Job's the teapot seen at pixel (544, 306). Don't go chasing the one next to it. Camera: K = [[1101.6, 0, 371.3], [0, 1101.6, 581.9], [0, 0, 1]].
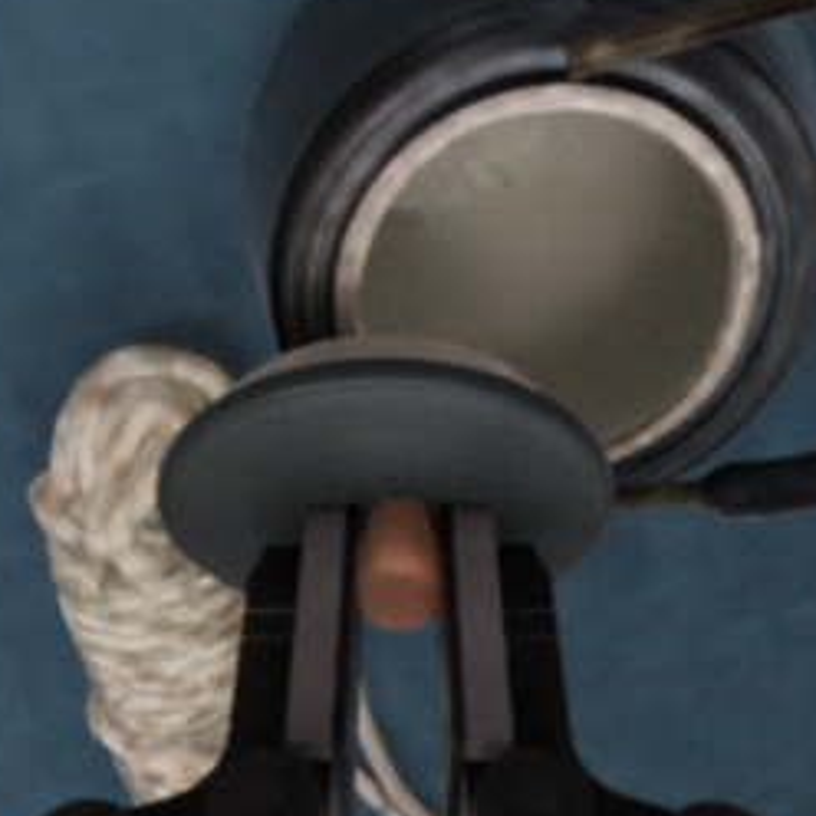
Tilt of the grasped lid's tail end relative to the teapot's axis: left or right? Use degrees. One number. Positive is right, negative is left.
-3

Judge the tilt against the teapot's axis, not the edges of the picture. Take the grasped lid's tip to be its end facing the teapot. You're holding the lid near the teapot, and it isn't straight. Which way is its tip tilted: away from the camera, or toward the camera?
toward

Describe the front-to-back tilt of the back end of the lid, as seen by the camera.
Leaning away from the camera

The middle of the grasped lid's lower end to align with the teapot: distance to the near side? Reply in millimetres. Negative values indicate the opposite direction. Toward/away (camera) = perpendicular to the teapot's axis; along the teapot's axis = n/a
11.7

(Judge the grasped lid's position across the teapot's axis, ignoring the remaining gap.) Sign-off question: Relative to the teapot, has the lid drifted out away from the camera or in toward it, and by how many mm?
Out away from the camera, 11.7 mm
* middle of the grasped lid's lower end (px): (385, 446)
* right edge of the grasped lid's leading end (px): (557, 434)
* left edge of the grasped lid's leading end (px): (218, 457)
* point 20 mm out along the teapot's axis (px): (560, 377)
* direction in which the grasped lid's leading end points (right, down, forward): [0.01, -0.88, 0.47]
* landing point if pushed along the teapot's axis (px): (385, 396)
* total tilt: 22 deg
